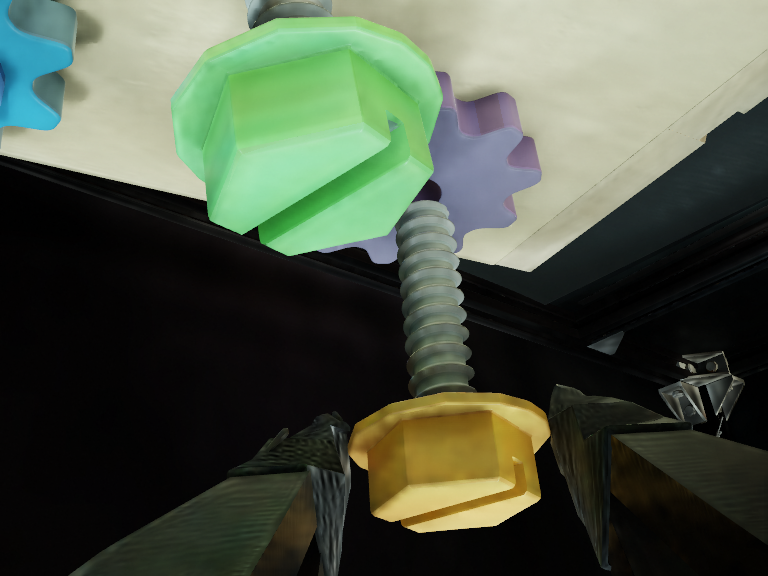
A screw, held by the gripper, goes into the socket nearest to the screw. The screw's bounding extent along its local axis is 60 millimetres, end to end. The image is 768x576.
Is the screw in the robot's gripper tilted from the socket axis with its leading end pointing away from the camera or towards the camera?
Away
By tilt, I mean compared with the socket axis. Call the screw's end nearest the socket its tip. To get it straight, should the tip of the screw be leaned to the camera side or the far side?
Lean it 5° to the camera side.
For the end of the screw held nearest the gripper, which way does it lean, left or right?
left
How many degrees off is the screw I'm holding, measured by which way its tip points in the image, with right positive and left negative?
2°
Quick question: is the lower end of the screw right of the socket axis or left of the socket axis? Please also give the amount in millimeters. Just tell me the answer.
Right, 2 mm
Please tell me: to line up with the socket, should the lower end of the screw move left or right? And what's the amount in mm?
Left, 2 mm
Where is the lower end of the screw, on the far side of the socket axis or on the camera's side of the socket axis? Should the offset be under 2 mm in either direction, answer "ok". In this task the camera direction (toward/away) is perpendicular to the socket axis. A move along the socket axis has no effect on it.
ok
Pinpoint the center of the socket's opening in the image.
(408, 197)
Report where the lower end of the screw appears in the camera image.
(421, 215)
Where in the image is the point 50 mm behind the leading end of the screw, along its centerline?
(447, 451)
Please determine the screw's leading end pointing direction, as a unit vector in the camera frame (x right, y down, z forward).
[-0.06, -0.84, 0.54]
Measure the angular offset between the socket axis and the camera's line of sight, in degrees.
56 degrees
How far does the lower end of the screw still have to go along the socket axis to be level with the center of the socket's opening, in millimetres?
5 mm
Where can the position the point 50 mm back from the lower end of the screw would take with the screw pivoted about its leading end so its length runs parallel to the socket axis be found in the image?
(457, 458)
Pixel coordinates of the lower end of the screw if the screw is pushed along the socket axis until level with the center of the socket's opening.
(418, 195)
